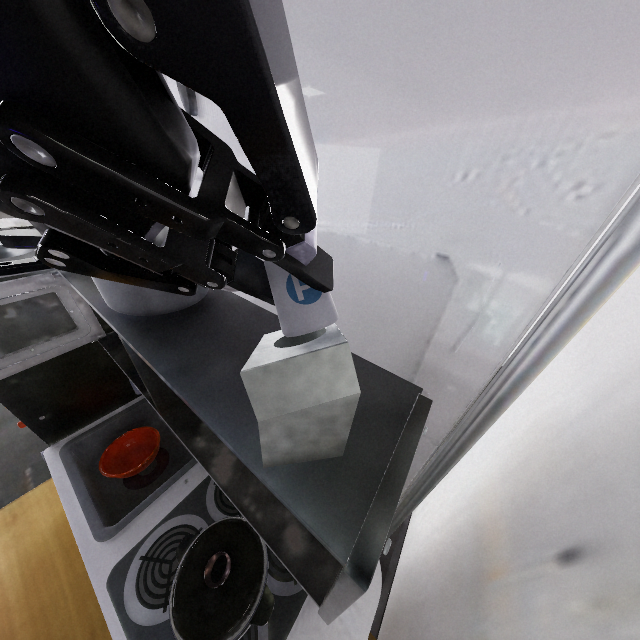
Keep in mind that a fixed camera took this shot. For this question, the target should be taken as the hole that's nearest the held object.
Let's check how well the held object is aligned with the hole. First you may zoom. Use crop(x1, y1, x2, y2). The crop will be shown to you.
crop(250, 240, 400, 390)
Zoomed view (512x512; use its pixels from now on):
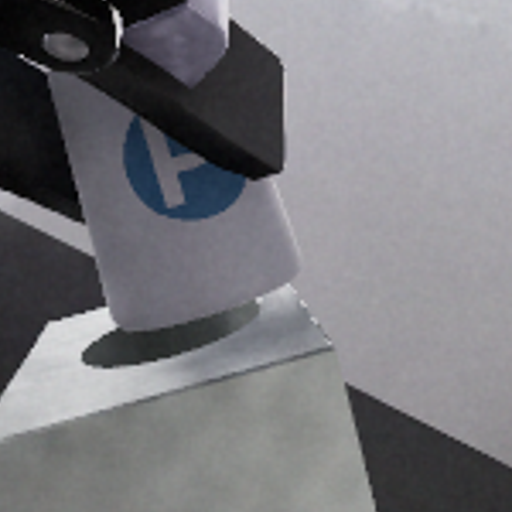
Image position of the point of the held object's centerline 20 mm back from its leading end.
(177, 193)
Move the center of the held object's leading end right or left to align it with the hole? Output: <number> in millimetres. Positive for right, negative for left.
-8.6
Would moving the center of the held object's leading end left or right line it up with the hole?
left
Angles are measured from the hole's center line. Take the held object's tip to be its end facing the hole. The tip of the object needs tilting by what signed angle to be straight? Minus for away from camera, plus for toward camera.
-7°
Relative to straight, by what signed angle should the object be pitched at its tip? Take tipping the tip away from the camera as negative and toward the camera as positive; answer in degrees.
-7°
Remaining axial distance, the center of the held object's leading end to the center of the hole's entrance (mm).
5.5 mm
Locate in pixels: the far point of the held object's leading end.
(207, 294)
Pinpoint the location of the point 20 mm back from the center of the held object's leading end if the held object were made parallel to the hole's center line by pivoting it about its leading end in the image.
(181, 193)
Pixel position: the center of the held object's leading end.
(212, 303)
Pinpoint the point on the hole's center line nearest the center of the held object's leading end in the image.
(163, 302)
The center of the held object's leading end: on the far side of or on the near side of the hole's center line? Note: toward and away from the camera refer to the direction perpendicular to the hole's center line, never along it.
near side
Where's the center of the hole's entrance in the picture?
(171, 329)
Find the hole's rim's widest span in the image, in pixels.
188
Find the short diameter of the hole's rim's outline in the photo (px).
48
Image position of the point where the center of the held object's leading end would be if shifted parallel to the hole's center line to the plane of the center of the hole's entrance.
(220, 332)
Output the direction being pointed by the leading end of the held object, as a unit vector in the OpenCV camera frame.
[0.30, 0.95, 0.09]
